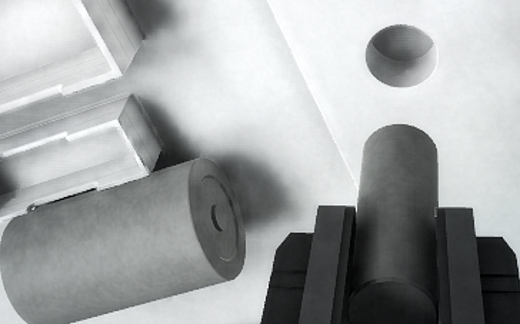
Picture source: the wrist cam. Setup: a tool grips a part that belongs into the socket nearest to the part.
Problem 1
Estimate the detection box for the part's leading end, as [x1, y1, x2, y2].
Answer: [362, 122, 437, 184]
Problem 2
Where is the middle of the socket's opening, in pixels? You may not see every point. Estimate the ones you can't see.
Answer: (401,56)
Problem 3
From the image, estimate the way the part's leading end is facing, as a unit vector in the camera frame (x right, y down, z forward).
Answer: [0.12, -0.47, 0.87]
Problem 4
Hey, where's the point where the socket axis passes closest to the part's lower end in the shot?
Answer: (397,124)
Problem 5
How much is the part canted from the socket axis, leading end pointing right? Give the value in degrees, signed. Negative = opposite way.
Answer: 0
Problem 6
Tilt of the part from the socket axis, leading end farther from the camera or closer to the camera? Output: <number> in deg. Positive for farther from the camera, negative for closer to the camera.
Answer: -1
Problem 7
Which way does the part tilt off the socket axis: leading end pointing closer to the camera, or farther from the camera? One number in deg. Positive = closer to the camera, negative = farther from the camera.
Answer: 1
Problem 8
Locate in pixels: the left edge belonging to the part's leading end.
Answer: (362,151)
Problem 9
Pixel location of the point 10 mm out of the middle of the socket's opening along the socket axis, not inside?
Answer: (400,77)
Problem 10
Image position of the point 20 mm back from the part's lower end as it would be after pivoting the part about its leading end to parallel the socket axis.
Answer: (397,210)
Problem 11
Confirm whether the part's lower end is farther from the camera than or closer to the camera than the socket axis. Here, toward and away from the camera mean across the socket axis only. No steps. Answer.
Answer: Farther
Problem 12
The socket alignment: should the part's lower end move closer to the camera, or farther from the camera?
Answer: Closer
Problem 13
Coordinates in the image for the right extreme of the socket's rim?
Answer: (437,58)
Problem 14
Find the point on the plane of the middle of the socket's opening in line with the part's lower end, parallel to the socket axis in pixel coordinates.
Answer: (403,84)
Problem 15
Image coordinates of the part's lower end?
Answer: (400,154)
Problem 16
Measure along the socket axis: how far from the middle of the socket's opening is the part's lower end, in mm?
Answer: 30.5 mm
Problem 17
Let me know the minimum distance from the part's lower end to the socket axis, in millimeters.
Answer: 7.4
